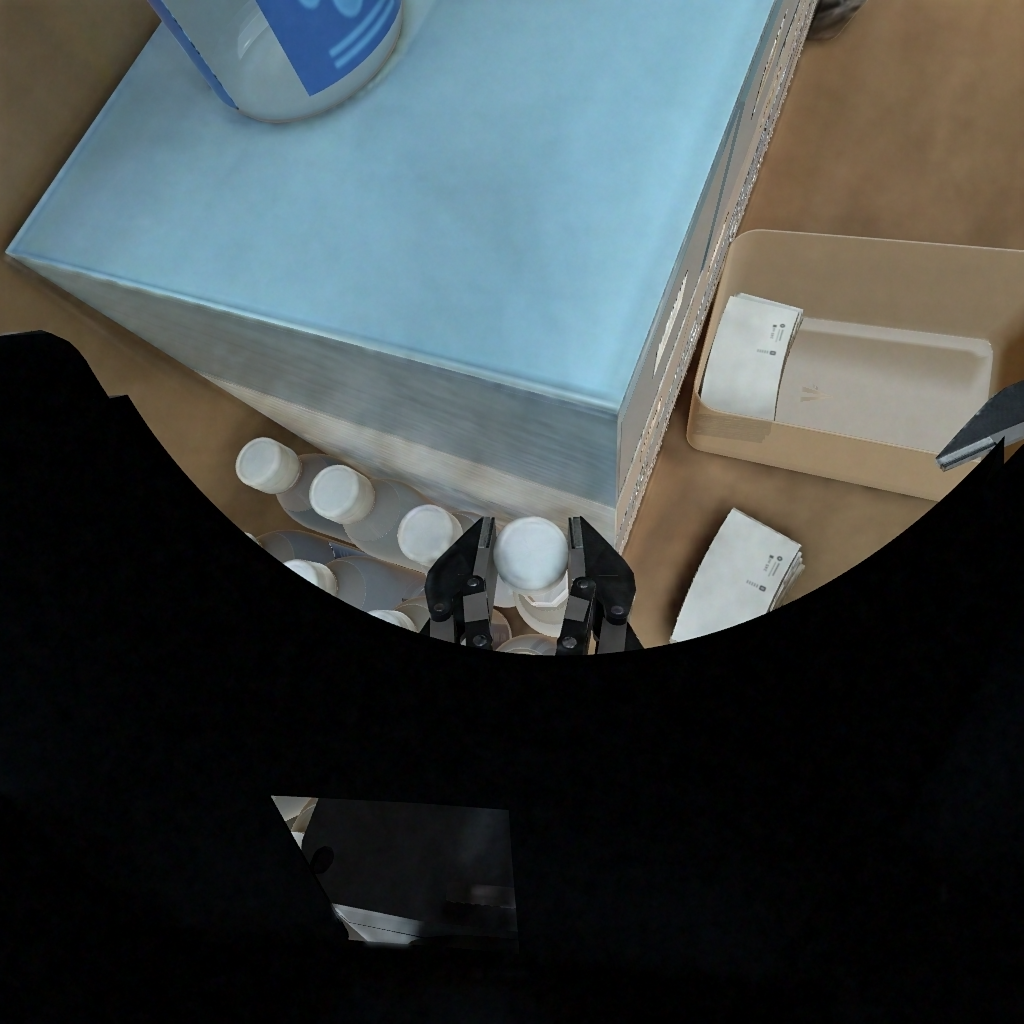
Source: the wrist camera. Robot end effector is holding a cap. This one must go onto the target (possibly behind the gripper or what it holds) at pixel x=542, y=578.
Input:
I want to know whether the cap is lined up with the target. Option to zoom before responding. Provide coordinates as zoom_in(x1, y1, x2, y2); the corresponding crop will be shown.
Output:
zoom_in(470, 480, 600, 610)
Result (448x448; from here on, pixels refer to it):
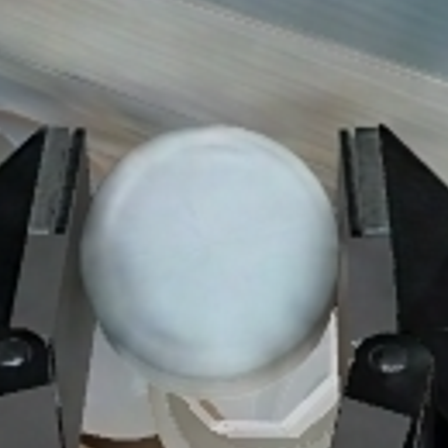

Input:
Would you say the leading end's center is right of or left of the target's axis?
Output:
left

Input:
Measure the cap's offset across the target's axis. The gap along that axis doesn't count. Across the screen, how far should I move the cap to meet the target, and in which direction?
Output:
1.8 mm to the right

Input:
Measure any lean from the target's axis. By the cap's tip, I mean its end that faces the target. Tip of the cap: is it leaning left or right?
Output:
Left.

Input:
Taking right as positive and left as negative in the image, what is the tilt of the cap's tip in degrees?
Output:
-8°

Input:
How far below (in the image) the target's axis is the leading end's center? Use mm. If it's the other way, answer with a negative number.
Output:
-6.2

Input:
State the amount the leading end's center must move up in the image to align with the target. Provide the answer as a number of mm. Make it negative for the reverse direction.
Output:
-6.2

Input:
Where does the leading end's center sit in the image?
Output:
(213, 276)

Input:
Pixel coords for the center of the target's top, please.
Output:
(250, 340)

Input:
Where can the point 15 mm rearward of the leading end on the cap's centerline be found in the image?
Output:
(209, 249)

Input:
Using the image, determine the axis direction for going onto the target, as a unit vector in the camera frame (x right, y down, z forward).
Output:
[0.21, 0.26, 0.94]

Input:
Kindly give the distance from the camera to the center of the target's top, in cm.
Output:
21.8 cm

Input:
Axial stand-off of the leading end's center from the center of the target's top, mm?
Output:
Can't tell exactly when looking along the axis: roughly 8 to 31 mm. A look from the side would help.

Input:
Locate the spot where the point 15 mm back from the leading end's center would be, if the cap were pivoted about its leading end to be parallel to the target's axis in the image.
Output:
(191, 256)

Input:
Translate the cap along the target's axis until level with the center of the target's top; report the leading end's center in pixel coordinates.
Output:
(236, 297)

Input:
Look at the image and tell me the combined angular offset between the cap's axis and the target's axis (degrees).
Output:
9 degrees
